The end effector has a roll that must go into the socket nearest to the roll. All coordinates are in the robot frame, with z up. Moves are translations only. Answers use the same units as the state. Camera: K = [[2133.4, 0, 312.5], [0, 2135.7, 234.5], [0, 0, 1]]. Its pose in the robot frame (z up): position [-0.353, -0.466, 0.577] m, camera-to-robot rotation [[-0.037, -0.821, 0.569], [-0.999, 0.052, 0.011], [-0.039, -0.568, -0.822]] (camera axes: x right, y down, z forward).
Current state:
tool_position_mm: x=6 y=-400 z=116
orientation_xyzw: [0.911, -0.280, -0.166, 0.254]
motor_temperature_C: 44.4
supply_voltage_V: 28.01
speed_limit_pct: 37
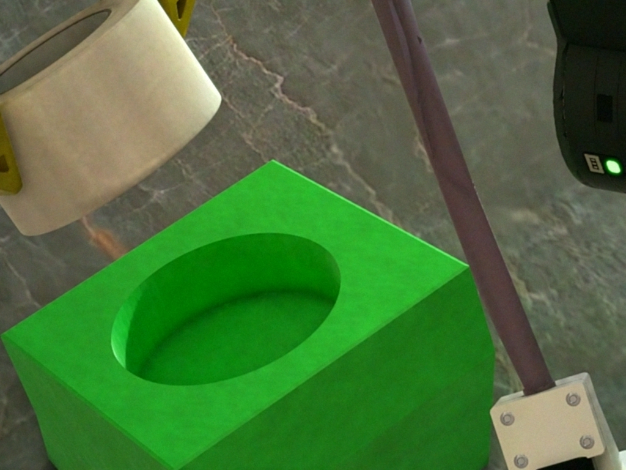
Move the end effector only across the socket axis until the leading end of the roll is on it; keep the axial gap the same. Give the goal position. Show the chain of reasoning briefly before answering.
Now at x=6 y=-400 z=116
Move by x=-11 y=-16 z=8
x: 6 - 11 = -5
y: -400 - 16 = -416
z: 116 + 8 = 124
=> x=-5 y=-416 z=124
